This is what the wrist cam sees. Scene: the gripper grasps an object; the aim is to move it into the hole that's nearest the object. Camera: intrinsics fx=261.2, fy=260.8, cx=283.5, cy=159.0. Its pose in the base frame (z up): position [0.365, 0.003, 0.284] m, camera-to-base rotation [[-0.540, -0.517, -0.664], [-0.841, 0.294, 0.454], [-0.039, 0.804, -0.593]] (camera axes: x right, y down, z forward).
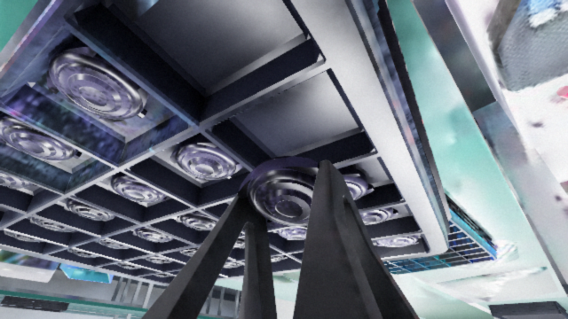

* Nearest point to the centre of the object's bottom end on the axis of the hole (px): (293, 186)
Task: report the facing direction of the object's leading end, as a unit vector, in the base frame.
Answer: [-0.21, -0.01, -0.98]
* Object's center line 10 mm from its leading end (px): (289, 204)
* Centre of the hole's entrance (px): (294, 142)
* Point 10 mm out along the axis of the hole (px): (293, 157)
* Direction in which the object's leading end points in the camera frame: [0.16, -0.68, 0.72]
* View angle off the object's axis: 50°
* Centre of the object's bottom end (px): (292, 186)
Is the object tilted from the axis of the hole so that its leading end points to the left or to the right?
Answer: Right
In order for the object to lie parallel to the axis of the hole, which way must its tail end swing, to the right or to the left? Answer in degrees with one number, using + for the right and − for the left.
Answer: 7
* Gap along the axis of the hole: 26.1 mm
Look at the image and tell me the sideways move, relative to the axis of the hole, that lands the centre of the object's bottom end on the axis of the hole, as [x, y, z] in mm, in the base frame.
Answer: [0.1, -0.3, 0.0]
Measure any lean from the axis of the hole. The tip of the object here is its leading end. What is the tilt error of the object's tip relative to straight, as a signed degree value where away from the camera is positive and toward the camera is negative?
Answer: +10°
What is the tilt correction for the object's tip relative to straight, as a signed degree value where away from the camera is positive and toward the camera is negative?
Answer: -10°
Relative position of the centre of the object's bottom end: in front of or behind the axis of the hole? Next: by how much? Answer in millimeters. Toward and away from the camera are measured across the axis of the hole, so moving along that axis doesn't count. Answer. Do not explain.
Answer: Behind, 0.3 mm
